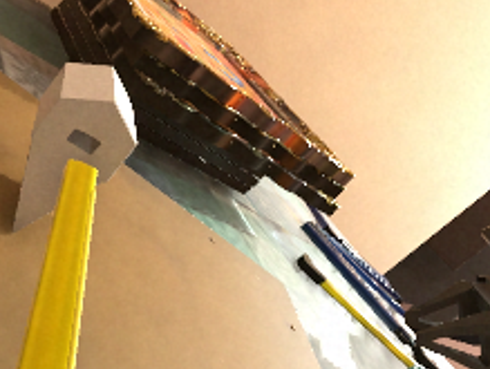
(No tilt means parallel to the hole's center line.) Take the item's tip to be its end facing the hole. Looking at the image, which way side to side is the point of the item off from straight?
Right

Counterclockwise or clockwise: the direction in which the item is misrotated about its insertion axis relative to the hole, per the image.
counterclockwise

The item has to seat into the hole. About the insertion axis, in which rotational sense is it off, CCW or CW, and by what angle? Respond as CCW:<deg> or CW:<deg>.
CCW:13

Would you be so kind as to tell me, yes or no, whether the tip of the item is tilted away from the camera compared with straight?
No

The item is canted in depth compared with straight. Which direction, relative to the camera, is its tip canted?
Toward the camera
